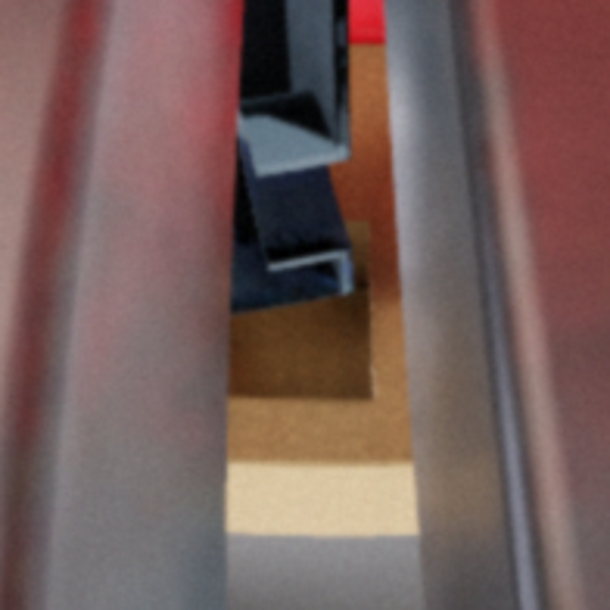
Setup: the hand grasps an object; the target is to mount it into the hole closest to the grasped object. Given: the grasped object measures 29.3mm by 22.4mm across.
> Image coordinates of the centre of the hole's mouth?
[277, 304]
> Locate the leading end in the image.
[254, 228]
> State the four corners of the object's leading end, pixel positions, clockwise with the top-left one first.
[165, 166], [304, 145], [353, 292], [196, 321]
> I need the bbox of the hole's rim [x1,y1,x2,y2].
[172, 216, 374, 399]
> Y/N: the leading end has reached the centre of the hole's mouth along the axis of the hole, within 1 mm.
no
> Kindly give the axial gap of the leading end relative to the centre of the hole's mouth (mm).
12 mm
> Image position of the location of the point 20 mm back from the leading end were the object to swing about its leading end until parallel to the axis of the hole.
[243, 144]
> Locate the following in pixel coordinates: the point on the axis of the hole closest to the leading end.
[272, 262]
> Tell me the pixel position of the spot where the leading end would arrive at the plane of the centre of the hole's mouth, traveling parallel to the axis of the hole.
[259, 271]
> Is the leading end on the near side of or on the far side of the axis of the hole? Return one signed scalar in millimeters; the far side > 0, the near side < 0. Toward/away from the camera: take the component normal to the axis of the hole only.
7
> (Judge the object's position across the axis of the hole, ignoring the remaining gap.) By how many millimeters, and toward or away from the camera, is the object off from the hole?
7 mm away from the camera.
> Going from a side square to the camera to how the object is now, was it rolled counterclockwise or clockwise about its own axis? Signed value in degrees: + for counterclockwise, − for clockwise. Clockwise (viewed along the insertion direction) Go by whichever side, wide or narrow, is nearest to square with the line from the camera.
5
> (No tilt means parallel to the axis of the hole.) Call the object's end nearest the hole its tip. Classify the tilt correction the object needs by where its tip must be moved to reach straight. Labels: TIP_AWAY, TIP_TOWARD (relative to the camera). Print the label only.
TIP_TOWARD
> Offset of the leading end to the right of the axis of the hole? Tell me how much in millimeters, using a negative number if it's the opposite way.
-2
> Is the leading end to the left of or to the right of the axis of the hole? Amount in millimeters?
left, 2 mm
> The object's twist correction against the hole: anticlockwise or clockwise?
The twist correction is clockwise.
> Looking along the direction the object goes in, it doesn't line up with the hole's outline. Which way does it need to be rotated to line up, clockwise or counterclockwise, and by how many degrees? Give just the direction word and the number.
clockwise 15
